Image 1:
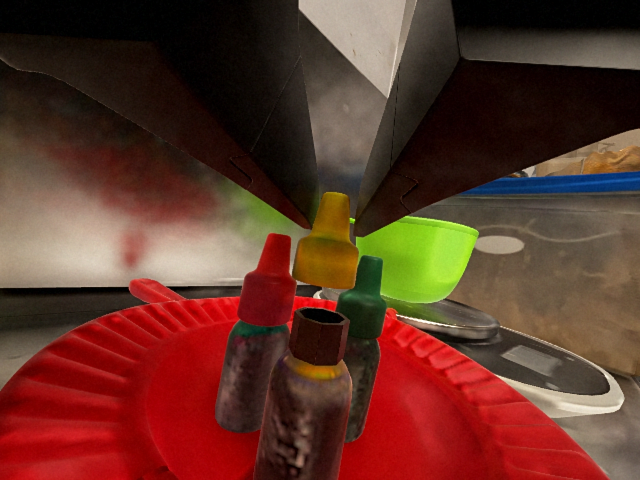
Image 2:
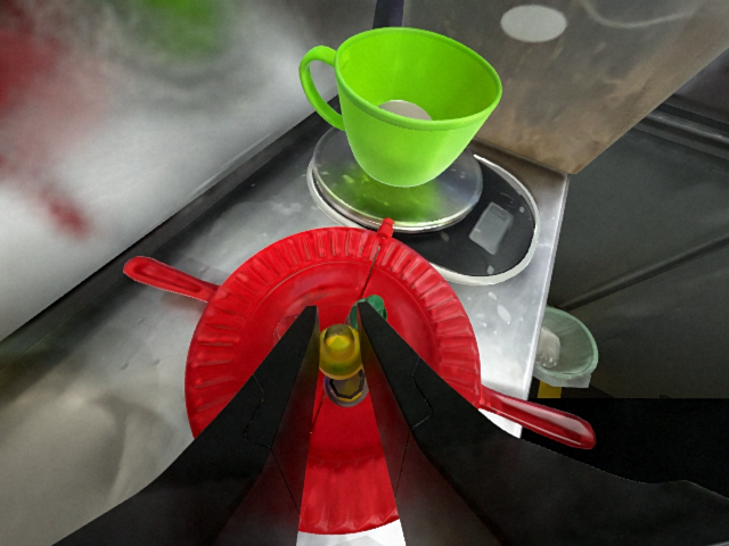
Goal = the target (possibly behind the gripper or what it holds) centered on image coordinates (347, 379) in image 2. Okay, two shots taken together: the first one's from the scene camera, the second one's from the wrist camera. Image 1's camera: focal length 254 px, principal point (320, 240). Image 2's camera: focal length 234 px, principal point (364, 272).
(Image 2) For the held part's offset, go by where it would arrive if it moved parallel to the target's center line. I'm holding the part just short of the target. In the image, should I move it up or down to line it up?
down
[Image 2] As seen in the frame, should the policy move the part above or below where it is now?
Below
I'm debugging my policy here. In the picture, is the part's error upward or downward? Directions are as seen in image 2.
Upward
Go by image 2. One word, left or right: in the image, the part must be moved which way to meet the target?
right
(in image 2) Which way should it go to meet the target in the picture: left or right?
Right
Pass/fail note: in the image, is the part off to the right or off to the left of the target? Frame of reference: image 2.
Off to the left
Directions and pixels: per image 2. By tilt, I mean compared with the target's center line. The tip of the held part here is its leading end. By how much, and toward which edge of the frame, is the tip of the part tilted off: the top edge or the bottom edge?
2° toward the bottom edge
